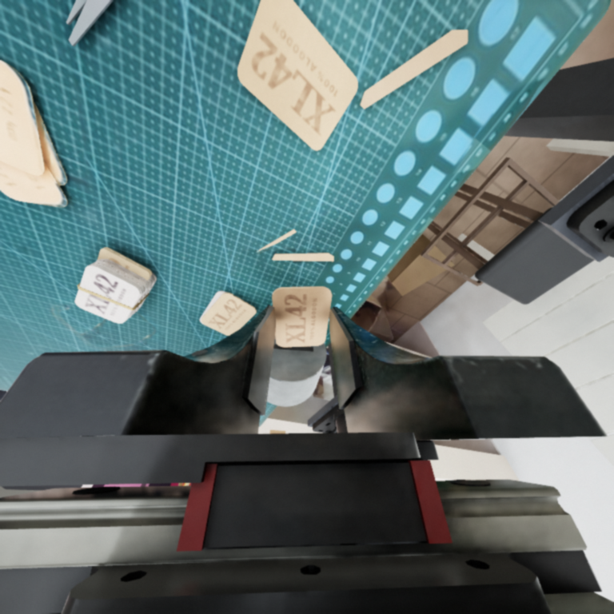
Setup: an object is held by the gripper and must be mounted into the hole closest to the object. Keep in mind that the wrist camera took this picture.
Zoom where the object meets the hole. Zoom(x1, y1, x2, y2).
zoom(230, 250, 370, 390)
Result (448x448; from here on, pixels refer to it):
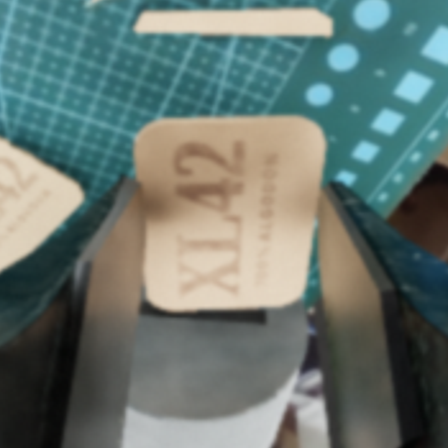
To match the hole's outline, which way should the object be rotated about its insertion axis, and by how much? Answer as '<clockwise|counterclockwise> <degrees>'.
clockwise 3.3
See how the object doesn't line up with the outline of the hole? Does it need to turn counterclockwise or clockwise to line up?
clockwise
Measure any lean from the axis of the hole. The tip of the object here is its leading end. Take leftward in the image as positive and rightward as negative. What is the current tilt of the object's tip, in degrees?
-6.6°
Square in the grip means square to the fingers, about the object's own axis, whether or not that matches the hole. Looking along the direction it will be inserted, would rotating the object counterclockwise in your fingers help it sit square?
No
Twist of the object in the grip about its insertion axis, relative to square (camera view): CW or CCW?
CCW
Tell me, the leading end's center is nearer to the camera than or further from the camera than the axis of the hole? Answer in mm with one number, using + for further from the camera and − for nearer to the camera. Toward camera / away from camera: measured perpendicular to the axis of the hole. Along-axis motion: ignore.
-9.3
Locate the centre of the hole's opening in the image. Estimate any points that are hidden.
(192, 311)
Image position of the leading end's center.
(225, 306)
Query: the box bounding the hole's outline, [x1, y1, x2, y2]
[114, 298, 267, 324]
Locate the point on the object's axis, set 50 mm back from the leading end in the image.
(230, 154)
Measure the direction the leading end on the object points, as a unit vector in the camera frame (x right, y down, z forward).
[-0.04, 0.76, 0.65]
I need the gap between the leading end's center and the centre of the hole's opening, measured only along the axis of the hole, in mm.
16.6 mm
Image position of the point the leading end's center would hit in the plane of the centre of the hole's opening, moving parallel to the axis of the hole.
(217, 344)
